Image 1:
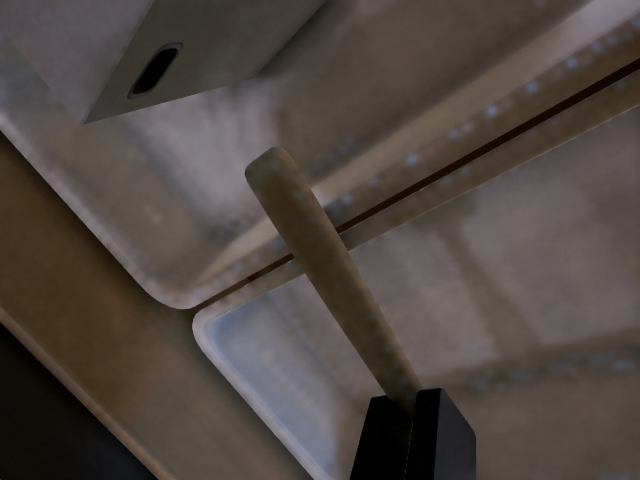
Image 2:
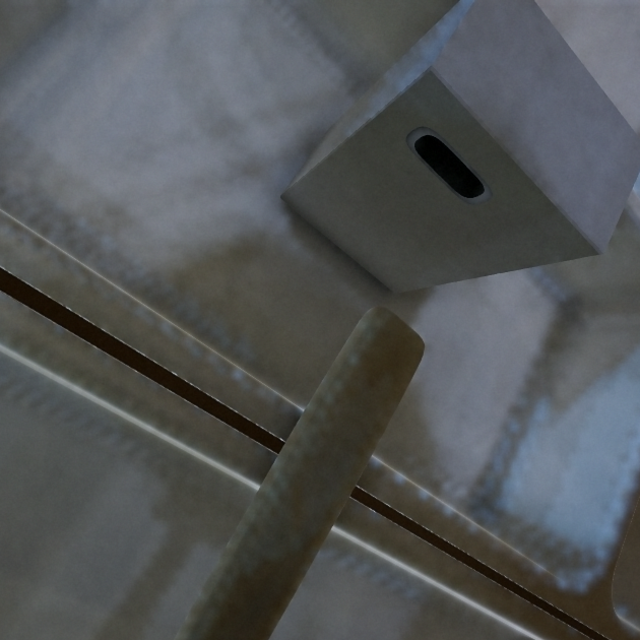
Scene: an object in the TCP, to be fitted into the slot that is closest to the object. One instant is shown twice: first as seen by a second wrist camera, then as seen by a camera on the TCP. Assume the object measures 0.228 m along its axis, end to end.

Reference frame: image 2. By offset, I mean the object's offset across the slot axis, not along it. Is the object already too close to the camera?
No

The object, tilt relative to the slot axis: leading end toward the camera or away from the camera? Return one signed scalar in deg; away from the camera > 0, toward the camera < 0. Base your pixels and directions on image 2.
5
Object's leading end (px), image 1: (260, 156)
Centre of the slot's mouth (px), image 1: (154, 72)
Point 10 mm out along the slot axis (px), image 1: (181, 107)
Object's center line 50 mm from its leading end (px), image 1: (357, 315)
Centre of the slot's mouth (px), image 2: (449, 168)
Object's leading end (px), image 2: (401, 322)
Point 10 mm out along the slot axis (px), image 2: (427, 205)
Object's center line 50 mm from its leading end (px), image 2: (256, 576)
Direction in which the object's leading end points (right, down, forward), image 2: [0.48, -0.79, 0.38]
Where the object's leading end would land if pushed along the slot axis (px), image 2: (469, 200)
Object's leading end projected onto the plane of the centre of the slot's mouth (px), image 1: (179, 46)
